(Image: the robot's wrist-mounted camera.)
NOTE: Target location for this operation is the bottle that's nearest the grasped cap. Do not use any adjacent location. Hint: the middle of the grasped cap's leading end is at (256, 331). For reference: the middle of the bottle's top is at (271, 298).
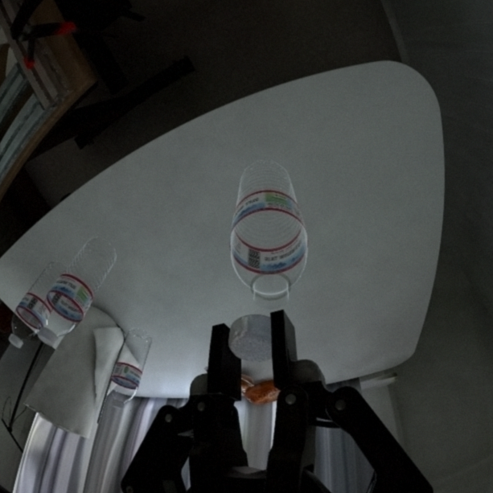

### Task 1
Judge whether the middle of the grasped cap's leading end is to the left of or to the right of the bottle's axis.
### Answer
Left
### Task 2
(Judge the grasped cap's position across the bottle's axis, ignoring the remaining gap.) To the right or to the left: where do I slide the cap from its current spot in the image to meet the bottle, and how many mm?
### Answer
To the right, 8.8 mm
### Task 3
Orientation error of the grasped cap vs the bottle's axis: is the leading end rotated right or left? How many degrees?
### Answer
Right, 2 degrees
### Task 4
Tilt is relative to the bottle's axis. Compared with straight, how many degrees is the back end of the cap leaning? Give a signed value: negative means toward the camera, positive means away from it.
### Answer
-6°
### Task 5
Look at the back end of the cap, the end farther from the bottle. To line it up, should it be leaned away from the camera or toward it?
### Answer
Away
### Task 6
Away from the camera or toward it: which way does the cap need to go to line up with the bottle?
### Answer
away
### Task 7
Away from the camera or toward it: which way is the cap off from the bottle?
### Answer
toward
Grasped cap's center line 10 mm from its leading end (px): (255, 346)
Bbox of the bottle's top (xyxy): [253, 286, 288, 309]
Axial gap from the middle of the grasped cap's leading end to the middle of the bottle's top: 29.6 mm
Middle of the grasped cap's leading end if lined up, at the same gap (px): (272, 337)
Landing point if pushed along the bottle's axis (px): (257, 291)
